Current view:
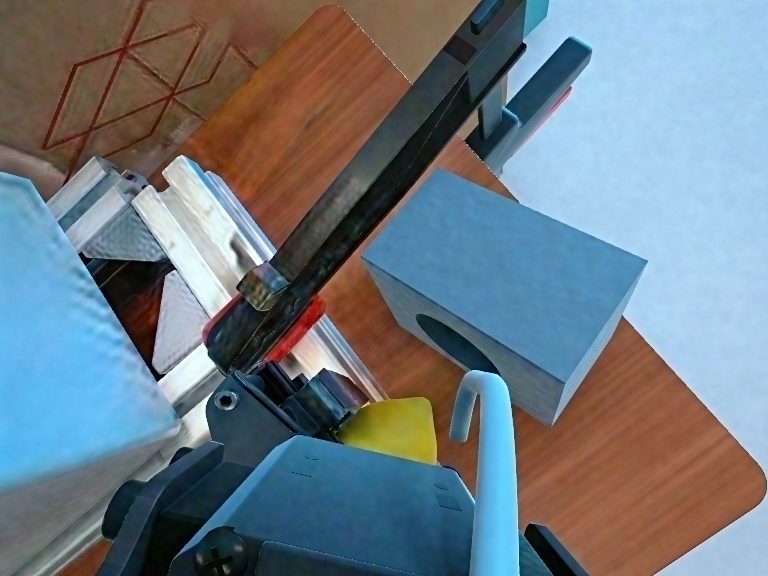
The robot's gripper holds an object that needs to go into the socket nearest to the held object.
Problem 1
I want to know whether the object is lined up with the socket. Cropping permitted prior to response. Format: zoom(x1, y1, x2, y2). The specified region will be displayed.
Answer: zoom(330, 300, 540, 510)
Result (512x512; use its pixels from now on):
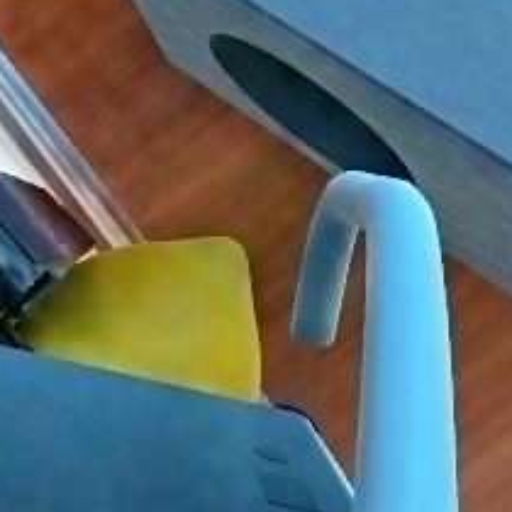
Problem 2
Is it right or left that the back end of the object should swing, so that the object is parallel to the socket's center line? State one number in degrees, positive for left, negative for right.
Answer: -1
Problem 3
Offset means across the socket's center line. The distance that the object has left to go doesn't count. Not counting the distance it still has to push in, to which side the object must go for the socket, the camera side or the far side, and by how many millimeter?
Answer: To the camera side, 4.8 mm.
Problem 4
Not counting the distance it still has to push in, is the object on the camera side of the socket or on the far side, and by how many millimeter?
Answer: On the far side, 4.8 mm.
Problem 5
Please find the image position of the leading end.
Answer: (237, 242)
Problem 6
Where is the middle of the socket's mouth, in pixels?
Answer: (308, 115)
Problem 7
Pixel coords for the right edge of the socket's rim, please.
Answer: (413, 195)
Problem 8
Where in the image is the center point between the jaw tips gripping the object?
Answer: (109, 391)
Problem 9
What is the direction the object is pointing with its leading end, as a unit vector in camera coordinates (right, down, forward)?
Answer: [0.64, -0.74, 0.22]
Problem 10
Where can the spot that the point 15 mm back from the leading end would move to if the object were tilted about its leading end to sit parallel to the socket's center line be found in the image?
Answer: (178, 321)
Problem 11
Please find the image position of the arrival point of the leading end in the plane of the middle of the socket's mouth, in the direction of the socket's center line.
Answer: (320, 132)
